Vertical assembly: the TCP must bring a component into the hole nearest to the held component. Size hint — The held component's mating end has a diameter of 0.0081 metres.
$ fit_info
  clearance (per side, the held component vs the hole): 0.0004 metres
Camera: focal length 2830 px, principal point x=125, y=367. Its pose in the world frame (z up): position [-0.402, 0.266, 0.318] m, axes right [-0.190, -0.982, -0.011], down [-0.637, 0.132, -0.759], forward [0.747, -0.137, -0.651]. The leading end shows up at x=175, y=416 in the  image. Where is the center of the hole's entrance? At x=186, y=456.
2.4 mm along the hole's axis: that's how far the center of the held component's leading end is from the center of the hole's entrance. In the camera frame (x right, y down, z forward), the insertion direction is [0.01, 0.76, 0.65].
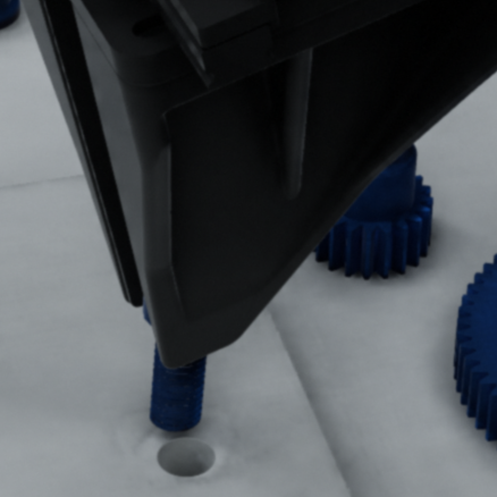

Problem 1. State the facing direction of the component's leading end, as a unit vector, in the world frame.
[-0.03, 0.07, -1.00]
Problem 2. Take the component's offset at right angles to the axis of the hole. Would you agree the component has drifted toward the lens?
No
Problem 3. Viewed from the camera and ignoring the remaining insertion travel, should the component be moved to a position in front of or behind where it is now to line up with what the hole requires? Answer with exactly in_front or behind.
in_front
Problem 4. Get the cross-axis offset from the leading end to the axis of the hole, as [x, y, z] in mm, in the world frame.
[-6.9, -0.3, 0.0]
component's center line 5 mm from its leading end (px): x=177, y=391
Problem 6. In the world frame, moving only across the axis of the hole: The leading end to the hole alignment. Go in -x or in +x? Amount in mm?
-x, 6.9 mm
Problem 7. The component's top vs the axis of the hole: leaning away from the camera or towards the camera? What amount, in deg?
away, 2°
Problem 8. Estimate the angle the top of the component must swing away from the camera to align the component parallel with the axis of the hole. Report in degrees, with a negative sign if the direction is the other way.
-2
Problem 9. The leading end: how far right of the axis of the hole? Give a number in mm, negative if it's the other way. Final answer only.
-1.7
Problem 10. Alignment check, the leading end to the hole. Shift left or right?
right
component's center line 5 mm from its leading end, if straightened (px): x=175, y=392
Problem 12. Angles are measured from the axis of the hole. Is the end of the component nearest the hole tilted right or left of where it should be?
left
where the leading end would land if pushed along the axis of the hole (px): x=175, y=427
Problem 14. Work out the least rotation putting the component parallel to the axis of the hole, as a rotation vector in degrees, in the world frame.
[-4, -2, 0]
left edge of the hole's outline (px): x=157, y=456
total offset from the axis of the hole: 6.9 mm
